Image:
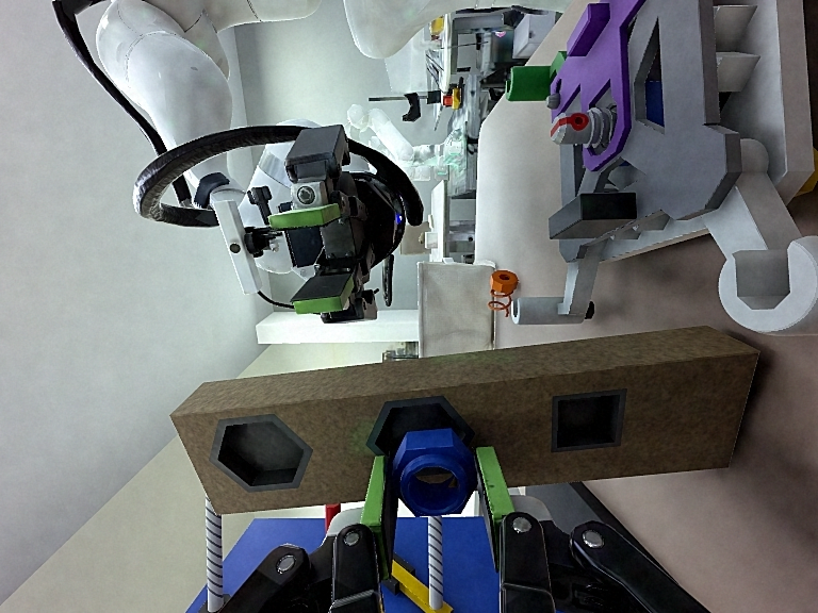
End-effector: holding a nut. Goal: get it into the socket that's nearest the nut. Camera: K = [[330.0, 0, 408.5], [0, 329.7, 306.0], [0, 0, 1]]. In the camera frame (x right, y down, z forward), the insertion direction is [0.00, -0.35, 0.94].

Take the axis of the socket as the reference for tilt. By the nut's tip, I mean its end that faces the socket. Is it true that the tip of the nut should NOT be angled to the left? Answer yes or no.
no
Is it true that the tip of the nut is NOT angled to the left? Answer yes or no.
yes
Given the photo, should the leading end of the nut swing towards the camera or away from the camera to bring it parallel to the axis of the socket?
Towards
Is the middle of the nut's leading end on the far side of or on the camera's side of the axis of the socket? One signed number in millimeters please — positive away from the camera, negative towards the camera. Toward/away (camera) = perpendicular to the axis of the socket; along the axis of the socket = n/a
3
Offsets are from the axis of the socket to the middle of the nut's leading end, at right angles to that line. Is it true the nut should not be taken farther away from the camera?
Yes
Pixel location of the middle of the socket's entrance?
(420, 439)
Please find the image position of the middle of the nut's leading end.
(433, 462)
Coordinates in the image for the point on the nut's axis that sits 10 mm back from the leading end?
(433, 479)
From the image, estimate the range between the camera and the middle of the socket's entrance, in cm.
17.2 cm
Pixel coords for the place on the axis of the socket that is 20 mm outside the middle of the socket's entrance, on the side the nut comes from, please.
(421, 473)
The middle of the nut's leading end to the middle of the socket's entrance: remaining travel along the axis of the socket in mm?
12 mm
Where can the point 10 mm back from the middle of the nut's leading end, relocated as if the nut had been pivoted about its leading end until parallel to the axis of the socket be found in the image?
(434, 481)
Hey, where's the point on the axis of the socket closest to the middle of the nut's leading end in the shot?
(420, 458)
